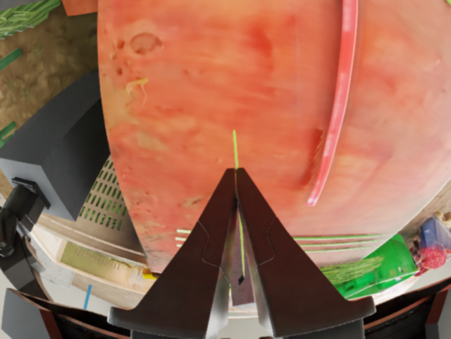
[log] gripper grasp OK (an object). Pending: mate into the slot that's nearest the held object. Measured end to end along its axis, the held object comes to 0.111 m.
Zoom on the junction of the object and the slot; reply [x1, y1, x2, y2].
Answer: [180, 220, 280, 320]
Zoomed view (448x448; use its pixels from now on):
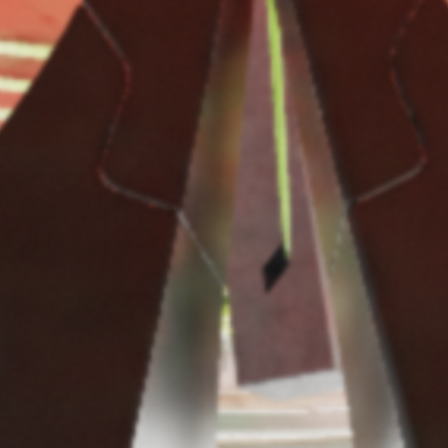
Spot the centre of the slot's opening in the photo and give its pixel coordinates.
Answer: (275, 266)
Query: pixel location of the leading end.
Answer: (287, 258)
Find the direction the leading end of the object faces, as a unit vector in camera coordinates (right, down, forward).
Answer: [0.09, 0.88, 0.46]
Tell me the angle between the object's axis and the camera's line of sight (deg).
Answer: 32
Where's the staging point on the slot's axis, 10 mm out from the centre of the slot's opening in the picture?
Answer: (257, 252)
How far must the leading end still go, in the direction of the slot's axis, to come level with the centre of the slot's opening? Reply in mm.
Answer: 2.7 mm
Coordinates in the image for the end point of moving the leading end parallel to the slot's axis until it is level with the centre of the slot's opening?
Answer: (292, 262)
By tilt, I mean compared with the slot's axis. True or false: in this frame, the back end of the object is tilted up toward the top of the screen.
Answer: True
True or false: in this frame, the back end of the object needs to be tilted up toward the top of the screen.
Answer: False
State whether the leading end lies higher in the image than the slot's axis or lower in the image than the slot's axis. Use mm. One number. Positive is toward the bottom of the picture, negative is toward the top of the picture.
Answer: -0.5
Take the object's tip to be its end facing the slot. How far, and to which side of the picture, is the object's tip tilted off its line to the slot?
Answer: 15° to the left
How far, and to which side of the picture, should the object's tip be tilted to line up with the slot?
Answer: 15° to the right
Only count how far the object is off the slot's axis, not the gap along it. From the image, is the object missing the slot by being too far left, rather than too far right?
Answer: No
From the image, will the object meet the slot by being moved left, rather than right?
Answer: Yes
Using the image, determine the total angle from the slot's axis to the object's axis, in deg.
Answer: 22
